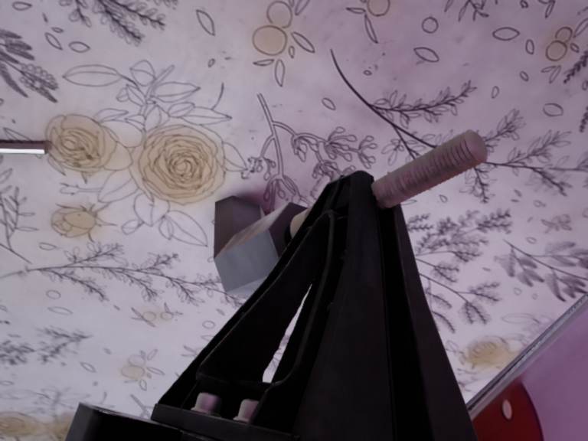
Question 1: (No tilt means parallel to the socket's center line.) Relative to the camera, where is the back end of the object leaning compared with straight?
Away from the camera
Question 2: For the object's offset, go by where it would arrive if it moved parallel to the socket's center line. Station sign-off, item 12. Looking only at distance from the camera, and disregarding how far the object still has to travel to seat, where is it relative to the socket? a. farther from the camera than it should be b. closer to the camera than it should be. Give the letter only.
b
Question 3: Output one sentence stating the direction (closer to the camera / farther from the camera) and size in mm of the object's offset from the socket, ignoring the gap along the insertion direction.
The object is 4.4 mm closer to the camera.
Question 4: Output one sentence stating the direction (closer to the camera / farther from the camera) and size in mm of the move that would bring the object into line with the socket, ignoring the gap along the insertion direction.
Move it 4.4 mm farther from the camera.
